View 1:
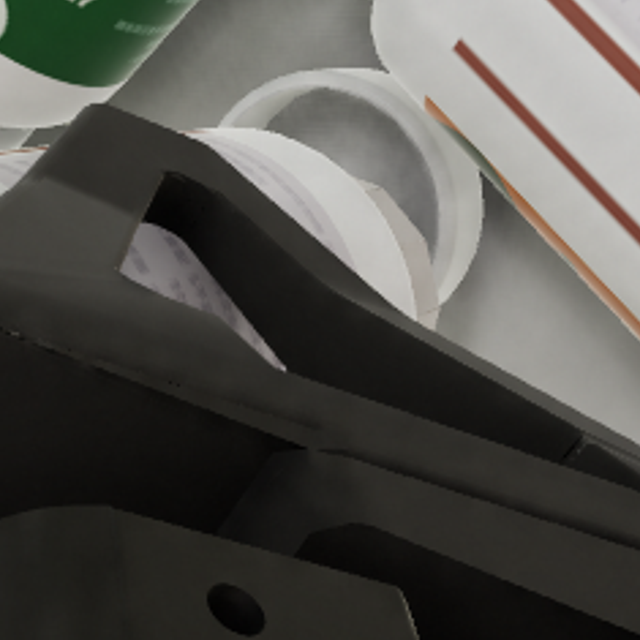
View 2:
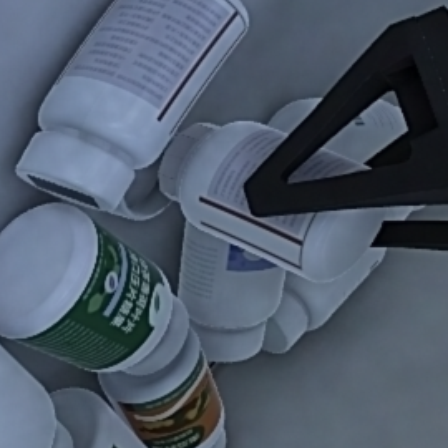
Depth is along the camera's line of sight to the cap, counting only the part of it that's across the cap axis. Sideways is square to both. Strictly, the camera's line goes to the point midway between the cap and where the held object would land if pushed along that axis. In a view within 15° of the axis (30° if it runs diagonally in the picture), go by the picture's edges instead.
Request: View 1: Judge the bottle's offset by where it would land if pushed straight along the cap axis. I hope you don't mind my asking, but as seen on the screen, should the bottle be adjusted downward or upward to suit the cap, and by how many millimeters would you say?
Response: Upward, 10.4 mm

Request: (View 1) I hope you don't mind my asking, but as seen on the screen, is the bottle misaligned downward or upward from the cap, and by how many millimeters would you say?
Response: Downward, 10.4 mm

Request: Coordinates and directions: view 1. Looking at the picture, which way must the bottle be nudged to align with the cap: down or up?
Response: Up

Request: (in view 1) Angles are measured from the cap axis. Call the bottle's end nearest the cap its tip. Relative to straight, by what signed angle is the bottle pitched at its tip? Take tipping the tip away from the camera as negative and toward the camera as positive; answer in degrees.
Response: +4°

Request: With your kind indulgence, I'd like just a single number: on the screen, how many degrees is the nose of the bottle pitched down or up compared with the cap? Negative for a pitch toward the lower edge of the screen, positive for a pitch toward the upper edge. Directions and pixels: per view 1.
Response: -4°

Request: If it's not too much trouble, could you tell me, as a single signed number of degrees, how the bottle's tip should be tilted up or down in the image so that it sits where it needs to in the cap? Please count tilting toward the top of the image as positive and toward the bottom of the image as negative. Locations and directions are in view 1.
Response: +4°

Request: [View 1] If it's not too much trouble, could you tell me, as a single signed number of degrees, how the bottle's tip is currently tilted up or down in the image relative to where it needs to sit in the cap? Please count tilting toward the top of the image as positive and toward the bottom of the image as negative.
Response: -4°

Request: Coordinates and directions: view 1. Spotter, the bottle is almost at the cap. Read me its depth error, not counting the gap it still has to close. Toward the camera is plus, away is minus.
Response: +1.2 mm

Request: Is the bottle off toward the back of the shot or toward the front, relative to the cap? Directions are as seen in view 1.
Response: Toward the front
